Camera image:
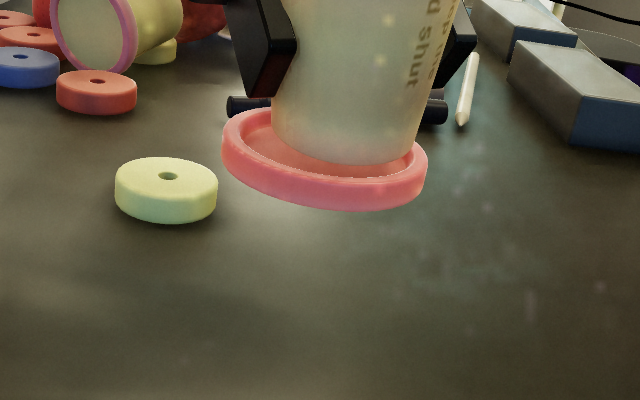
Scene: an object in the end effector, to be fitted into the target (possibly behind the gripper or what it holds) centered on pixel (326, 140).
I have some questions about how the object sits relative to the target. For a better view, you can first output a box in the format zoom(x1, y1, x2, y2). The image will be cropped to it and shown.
zoom(90, 0, 450, 360)
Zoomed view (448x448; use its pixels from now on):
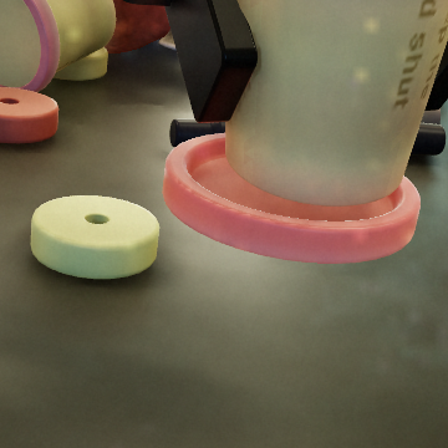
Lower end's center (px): (314, 161)
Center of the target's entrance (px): (294, 174)
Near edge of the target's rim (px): (286, 215)
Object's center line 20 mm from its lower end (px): (328, 72)
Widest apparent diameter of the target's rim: 215 px
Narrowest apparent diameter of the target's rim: 75 px
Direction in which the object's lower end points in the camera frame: [-0.13, 0.83, 0.54]
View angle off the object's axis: 62.9°
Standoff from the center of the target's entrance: 3.6 mm
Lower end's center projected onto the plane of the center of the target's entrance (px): (311, 177)
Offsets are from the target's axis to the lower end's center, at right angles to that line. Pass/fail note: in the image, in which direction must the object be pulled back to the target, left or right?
Left
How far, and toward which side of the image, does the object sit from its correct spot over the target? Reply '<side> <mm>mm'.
right 3.6mm
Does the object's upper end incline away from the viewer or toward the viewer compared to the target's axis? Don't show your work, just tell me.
Toward
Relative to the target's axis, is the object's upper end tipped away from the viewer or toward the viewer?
Toward
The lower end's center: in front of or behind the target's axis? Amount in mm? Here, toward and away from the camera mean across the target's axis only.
0.1 mm in front
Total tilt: 8.2°
